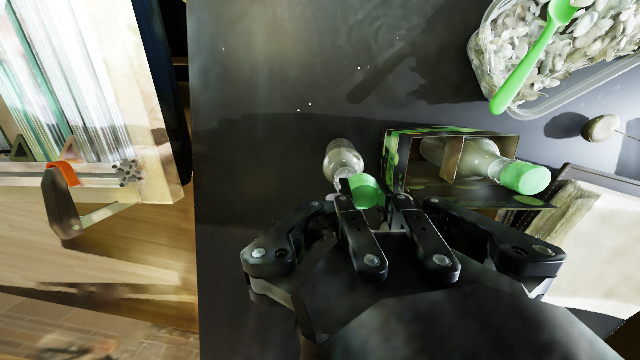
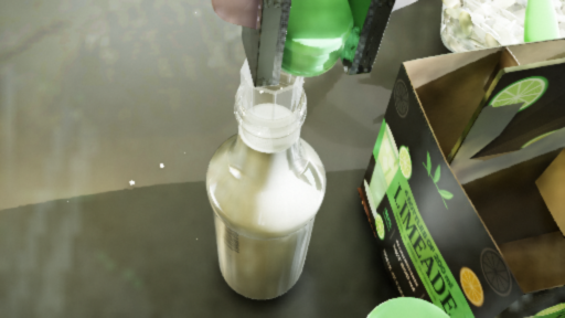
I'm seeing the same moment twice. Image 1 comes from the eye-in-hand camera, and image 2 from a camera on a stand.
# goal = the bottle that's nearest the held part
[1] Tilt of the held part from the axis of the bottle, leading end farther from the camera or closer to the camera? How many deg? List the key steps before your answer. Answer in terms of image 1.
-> Leading end at (360, 185)
10 mm back along its center line: (362, 192)
If it were straight, that would be at (361, 189)
The difference has a component of 2.4 px farther from the camera
At about 1.11 px/mm, that's 2.4 / 1.11 = 2.2 mm
Its rear end leans asin(2.2 / 10) = 13° that way, so its leading end points closer to the camera
Answer: Closer, 13 deg
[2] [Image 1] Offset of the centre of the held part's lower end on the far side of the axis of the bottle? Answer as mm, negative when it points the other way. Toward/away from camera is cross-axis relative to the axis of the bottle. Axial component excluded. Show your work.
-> Image 1: leading end at (360, 185), bottle at (347, 188)
Image 2: leading end at (302, 42), bottle at (272, 69)
Let g be the gap along the axis, d the offset away from image 1's camera, and s the offset to the right in image 1
s ≈ 11.6 mm
In image 1 it looks -0.9 mm out along the axis: 0.4 g + 0.91 d - 0.08 s = -0.9
In image 2 it looks 9.0 mm out along the axis: 0.67 g - 0.63 d + 0.39 s = 9.0
Solving: g = 4.7 mm, d = -2.1 mm
Answer: -2.1
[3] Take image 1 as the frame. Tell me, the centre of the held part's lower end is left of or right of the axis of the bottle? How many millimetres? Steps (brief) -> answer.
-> Leading end at (360, 185), bottle at (347, 188)
Gap along the axis ≈ 4.7 mm
Pushed straight on, it lands at (359, 183)
Its miss has a component of 13.1 px right
Scale that way ≈ 1.13 px/mm
Offset = 13.1 / 1.13 = 11.6 mm
Answer: Right, 11.6 mm
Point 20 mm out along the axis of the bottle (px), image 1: (349, 198)
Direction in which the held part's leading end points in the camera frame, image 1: [0.01, -0.54, 0.84]
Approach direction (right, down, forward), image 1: [0.06, -0.35, 0.94]
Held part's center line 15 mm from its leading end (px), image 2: (311, 14)
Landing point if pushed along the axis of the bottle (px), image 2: (300, 53)
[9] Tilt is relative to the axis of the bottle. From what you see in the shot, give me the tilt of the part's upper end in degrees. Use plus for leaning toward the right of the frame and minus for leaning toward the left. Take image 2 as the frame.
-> 6°
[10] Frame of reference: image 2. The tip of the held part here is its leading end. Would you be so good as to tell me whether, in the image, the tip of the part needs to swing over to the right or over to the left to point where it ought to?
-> It needs to swing 6° over to the right.
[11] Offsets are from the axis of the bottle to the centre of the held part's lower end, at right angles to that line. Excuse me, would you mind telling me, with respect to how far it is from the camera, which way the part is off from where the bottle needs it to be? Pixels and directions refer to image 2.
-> Too far from the camera
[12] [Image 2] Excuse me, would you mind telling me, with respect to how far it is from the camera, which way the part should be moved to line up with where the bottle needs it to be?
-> Nearer the camera
